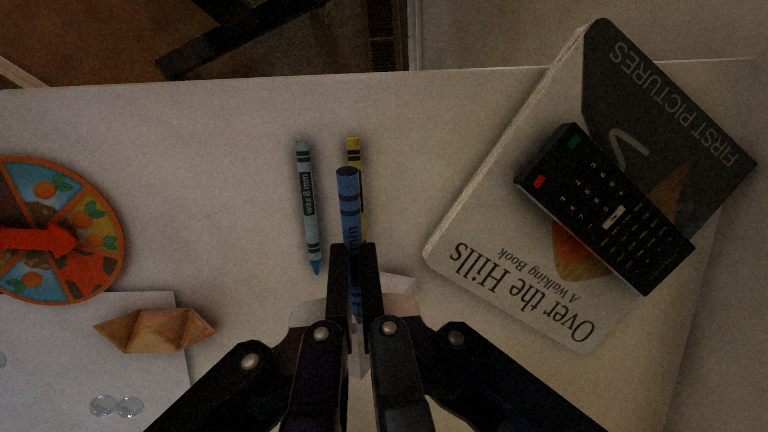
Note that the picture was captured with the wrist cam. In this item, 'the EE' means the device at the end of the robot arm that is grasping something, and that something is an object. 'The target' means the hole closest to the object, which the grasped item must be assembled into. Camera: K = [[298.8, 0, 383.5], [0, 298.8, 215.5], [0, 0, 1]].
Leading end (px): (359, 322)
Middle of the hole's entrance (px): (350, 328)
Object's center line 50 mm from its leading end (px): (353, 248)
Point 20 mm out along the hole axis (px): (347, 294)
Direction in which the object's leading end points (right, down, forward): [0.01, 0.82, 0.57]
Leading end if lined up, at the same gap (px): (350, 324)
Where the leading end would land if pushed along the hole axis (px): (360, 327)
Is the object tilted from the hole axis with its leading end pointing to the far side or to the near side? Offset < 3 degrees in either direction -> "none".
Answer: Far side
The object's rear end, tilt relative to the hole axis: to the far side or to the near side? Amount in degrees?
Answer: Near side, 19 degrees
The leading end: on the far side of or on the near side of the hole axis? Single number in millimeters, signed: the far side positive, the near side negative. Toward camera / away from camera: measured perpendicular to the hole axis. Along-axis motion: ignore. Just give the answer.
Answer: 0
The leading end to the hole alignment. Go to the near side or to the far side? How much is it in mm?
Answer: 0 mm
